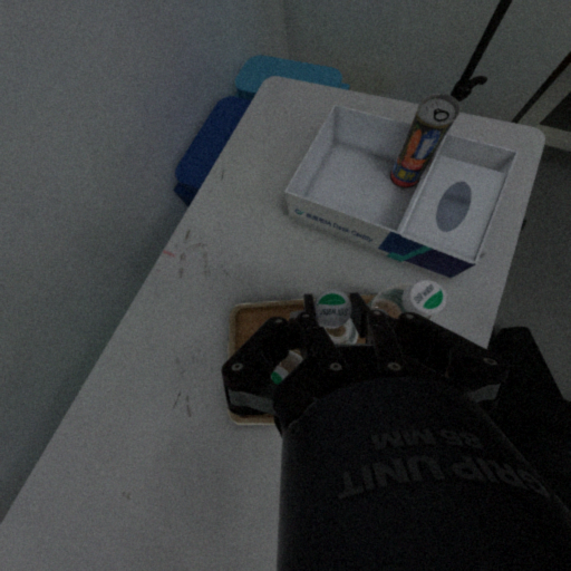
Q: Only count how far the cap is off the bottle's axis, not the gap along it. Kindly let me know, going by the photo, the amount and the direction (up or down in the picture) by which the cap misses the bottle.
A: Up, 12.1 mm
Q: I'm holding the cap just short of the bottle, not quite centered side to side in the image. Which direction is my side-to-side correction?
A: Rightward.
